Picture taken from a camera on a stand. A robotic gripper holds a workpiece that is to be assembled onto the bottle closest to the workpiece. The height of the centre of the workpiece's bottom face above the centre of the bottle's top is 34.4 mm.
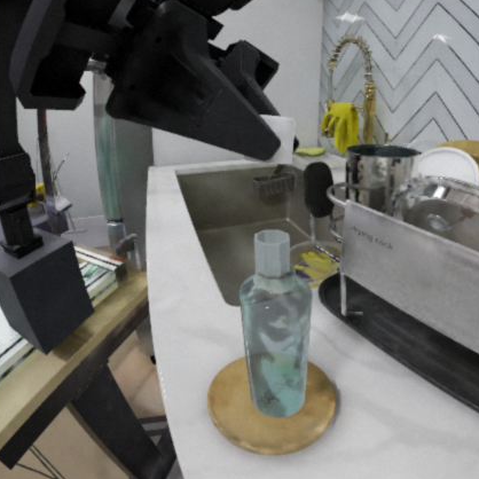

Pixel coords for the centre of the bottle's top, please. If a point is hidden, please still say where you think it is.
[271, 236]
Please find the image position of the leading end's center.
[267, 161]
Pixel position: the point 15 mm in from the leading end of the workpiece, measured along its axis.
[270, 130]
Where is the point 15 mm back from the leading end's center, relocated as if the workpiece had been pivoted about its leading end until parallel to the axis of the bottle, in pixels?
[268, 130]
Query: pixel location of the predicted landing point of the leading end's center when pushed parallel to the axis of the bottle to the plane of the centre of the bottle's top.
[268, 228]
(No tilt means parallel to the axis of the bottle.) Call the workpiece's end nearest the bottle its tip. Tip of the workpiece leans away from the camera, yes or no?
No
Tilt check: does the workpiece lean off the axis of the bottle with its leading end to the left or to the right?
left
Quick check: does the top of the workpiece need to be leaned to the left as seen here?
Yes.
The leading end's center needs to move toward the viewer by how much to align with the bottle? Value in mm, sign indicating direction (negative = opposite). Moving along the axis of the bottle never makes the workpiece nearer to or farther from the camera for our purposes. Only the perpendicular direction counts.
10.7
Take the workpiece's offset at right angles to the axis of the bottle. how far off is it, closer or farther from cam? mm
farther, 10.7 mm
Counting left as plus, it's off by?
1.8 mm
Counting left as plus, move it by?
-1.8 mm
